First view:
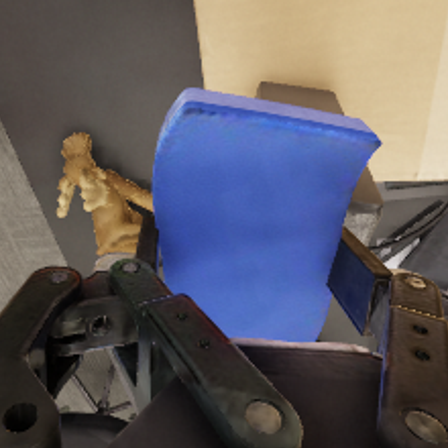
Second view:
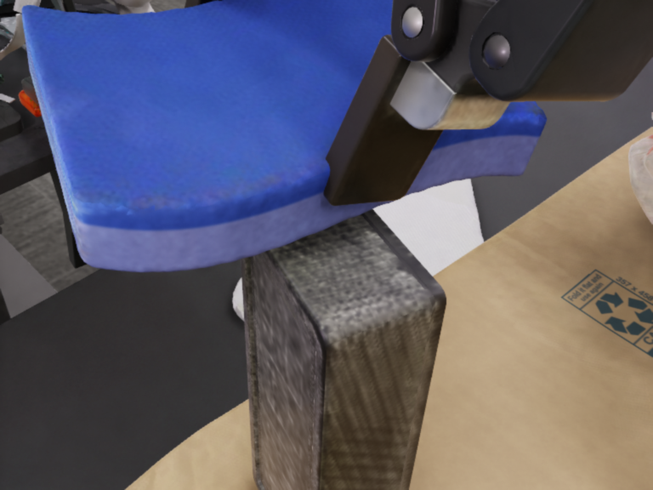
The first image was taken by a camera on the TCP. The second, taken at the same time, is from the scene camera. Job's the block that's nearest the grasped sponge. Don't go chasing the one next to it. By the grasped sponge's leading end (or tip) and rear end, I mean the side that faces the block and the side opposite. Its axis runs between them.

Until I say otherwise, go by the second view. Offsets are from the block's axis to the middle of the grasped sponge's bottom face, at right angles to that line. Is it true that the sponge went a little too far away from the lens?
Yes
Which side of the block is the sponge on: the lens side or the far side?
the far side
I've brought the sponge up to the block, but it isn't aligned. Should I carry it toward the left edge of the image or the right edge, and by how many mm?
The right edge, 13 mm
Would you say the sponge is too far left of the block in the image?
Yes
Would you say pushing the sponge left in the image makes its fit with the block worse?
Yes
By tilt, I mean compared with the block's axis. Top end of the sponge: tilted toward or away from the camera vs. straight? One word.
toward
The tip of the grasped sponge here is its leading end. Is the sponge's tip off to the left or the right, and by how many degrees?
The left, 8°
